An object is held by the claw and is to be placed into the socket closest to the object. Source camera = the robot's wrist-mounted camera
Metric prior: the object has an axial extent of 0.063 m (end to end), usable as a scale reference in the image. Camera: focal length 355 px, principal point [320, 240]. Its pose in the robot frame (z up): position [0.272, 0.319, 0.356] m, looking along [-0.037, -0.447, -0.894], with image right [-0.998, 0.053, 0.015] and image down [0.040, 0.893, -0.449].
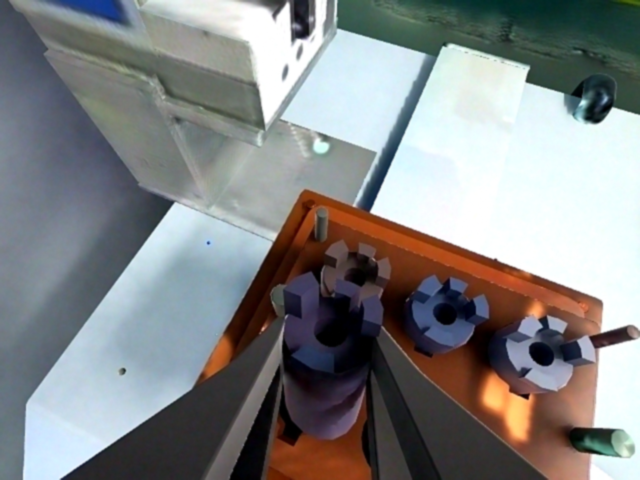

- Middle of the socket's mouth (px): [301, 401]
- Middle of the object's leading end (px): [323, 401]
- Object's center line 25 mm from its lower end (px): [325, 371]
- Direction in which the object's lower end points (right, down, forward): [-0.02, 0.72, 0.69]
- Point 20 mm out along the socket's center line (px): [300, 398]

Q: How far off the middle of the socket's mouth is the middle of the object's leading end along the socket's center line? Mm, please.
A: Unclear from nearly end-on: about 3 to 21 mm. A look from the side would settle it.
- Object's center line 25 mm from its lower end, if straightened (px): [324, 398]
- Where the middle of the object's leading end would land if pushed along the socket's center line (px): [322, 402]
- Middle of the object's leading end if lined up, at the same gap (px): [301, 399]

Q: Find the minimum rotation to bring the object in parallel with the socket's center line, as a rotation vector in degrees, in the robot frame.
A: [-20, 2, 0]

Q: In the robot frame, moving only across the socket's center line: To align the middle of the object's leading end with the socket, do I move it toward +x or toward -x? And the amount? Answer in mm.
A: 8.6 mm +x

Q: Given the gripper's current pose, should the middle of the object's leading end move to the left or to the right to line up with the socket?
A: Left

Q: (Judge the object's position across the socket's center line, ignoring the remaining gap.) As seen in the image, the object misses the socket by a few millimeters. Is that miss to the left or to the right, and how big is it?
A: To the right, 8.7 mm

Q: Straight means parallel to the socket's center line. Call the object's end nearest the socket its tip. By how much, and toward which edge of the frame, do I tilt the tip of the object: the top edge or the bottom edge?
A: 20° toward the top edge

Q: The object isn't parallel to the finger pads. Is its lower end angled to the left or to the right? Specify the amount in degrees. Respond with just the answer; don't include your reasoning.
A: 0 deg

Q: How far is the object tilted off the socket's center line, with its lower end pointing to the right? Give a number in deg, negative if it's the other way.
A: -1

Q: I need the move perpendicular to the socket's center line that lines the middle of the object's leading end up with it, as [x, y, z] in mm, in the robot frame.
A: [8.6, -0.9, 0.0]
